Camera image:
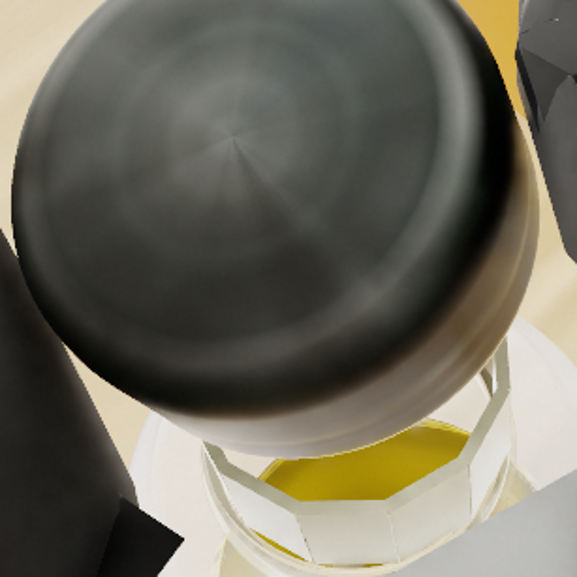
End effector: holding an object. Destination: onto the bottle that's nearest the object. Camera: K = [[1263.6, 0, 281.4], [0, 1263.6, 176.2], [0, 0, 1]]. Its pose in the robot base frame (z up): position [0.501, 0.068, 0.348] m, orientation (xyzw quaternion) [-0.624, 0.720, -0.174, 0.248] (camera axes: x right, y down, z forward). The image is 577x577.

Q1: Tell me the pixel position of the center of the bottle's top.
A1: (342, 355)

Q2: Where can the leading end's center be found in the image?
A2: (306, 227)

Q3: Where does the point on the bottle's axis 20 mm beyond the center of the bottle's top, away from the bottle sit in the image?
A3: (320, 259)

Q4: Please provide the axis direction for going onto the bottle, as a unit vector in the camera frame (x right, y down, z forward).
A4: [0.14, 0.56, 0.82]

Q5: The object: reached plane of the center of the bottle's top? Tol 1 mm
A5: no

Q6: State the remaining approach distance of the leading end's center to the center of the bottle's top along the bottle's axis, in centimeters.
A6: 2.61 cm

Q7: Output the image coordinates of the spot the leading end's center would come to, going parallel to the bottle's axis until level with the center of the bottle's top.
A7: (337, 357)

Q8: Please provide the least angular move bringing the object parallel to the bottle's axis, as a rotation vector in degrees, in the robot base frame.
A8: [11, 9, 0]

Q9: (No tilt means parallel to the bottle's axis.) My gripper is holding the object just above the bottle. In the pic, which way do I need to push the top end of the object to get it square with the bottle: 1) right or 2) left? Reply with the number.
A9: 1

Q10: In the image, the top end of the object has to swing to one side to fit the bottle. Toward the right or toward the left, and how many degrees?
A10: Toward the right, 11.5°

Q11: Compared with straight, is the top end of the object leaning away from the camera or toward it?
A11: Toward

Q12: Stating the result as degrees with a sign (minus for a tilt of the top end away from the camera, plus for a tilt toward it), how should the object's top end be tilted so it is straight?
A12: -8.2°

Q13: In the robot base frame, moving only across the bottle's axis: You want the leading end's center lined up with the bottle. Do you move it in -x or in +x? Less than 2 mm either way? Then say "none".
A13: none

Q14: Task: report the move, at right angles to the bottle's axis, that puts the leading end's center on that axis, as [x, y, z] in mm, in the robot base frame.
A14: [0.2, -0.6, 0.0]

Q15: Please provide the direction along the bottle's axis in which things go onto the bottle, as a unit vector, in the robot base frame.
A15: [0.00, 0.00, -1.00]

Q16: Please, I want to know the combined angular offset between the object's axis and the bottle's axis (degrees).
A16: 14.1
